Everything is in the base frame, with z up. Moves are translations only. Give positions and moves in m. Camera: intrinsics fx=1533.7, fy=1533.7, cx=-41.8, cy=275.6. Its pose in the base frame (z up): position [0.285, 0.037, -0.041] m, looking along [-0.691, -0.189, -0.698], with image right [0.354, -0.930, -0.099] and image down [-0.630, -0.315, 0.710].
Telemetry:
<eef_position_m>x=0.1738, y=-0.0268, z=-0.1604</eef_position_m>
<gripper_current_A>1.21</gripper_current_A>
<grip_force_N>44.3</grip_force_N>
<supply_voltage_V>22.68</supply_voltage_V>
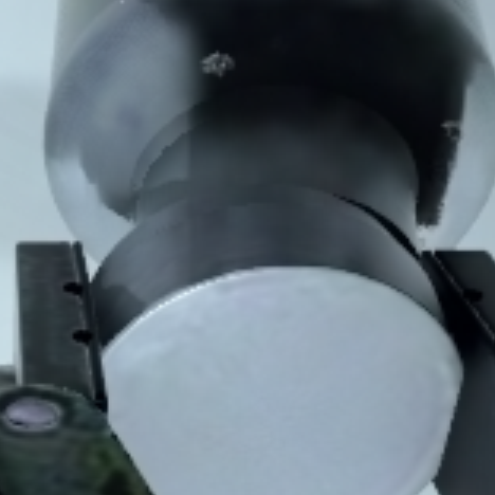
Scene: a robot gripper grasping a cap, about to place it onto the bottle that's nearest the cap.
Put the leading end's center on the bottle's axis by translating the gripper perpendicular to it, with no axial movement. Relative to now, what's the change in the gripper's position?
x=0.0002, y=-0.0040, z=0.0000
